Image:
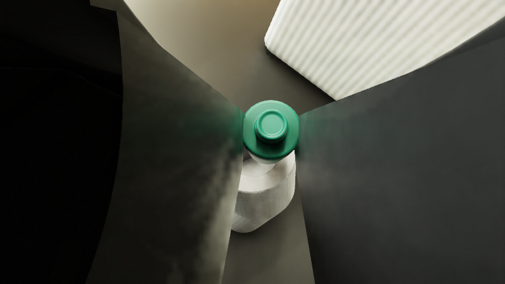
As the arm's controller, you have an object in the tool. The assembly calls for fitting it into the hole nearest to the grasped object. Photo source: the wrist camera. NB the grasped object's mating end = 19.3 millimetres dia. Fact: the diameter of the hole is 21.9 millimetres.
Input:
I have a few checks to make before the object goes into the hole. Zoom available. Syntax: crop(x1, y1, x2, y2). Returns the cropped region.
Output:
crop(140, 30, 340, 230)
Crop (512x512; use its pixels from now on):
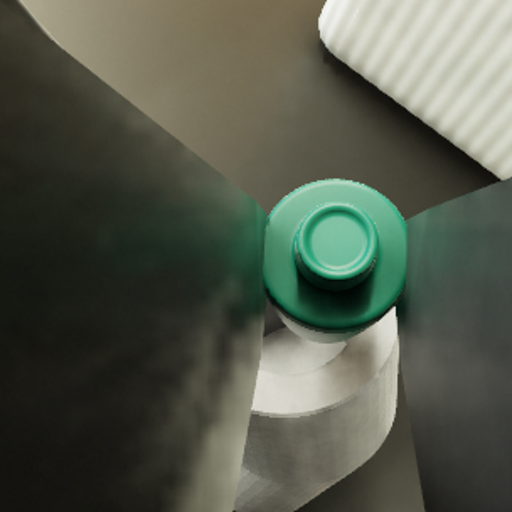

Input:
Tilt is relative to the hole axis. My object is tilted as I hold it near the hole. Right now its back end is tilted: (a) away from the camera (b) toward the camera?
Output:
b

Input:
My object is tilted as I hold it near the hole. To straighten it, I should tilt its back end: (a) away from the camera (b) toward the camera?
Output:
a

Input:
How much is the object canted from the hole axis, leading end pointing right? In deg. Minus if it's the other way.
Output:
-2

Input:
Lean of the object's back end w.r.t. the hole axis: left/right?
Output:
right

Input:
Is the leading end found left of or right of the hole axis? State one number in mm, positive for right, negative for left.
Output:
6.5

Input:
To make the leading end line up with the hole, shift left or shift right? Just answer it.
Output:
left

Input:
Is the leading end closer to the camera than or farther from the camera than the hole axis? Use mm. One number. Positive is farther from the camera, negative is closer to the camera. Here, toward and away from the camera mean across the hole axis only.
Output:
-1.1

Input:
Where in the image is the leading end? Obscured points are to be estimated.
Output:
[326, 289]

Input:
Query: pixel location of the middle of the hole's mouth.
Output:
[289, 317]

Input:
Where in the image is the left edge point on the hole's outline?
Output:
[224, 325]

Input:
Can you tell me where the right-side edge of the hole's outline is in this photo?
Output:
[355, 309]

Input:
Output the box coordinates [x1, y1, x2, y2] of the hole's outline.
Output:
[225, 266, 355, 374]

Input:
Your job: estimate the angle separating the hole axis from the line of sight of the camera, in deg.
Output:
36

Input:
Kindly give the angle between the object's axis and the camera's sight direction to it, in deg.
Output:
12

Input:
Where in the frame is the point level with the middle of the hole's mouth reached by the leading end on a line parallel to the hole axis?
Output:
[329, 317]

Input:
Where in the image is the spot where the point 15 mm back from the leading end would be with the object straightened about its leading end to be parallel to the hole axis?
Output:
[320, 224]

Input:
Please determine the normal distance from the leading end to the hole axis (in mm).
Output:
6.6
